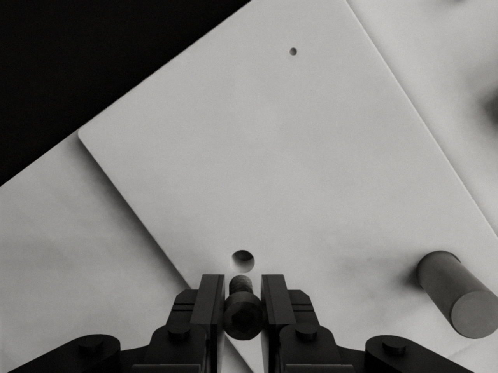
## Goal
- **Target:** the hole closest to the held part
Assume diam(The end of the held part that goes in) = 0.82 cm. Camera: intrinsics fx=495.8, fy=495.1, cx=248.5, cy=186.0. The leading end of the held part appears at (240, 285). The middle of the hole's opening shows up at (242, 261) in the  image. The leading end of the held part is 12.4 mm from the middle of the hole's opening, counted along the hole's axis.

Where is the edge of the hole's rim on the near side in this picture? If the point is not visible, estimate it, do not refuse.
(244, 250)
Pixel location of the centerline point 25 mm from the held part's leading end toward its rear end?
(242, 316)
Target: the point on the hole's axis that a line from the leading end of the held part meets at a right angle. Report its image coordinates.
(239, 273)
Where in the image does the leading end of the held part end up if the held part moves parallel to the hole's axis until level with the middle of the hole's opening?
(243, 273)
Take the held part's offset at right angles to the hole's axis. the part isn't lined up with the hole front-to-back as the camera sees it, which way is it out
back, away from the camera
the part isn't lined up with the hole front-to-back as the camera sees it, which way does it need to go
forward, toward the camera
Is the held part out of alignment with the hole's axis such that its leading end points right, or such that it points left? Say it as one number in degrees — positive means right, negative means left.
-5.5
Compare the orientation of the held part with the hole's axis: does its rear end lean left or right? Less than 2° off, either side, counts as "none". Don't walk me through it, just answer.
Right
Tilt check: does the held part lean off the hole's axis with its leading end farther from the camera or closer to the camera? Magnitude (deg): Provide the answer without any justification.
Farther, 1.4°
